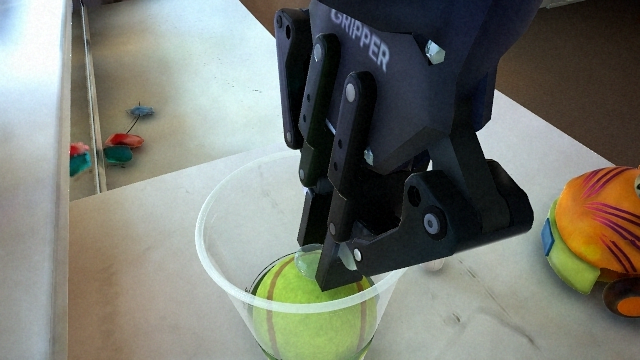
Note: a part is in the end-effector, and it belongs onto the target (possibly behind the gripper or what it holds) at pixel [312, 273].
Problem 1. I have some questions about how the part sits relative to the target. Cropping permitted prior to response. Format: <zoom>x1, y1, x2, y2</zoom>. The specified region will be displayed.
<zoom>260, 220, 360, 320</zoom>
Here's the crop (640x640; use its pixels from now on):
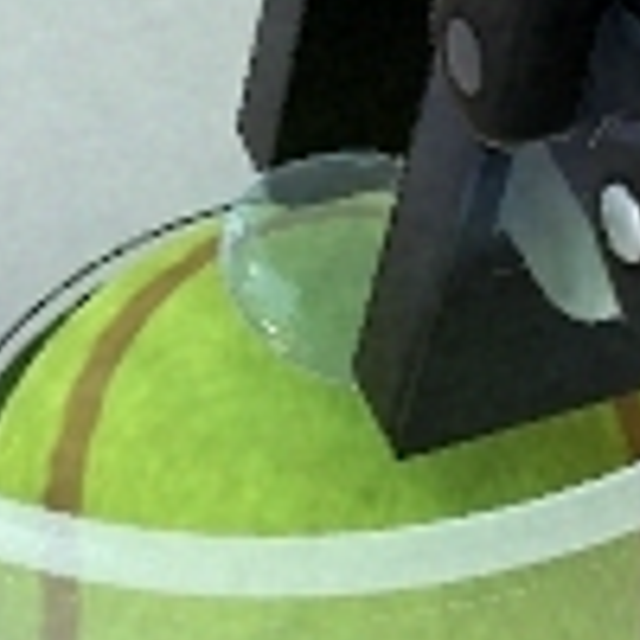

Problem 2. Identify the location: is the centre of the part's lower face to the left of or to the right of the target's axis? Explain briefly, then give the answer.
Lower end at [350, 291], target at [333, 342]
Gap along the axis ≈ 6.2 mm
Pushed straight on, it lands at [354, 345]
Its miss has a component of 20.6 px right
Scale that way ≈ 13.35 px/mm
Offset = 20.6 / 13.35 = 1.5 mm
Answer: Right

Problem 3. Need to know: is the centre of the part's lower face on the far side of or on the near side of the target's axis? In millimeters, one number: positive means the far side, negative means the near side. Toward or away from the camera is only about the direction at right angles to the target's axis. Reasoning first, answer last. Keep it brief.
Lower end at [350, 291], target at [333, 342]
Gap along the axis ≈ 6.2 mm
Pushed straight on, it lands at [354, 345]
Its miss has a component of 4.6 px to the near side
Scale that way ≈ 10.62 px/mm
Offset = 4.6 / 10.62 = 0.4 mm
Answer: -0.4

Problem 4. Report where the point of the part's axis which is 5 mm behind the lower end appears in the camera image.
[367, 247]

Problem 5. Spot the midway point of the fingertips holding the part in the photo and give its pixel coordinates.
[437, 260]

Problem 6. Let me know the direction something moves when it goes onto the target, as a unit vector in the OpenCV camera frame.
[0.03, 0.77, 0.64]

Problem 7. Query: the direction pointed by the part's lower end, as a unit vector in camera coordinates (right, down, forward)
[-0.25, 0.75, 0.61]
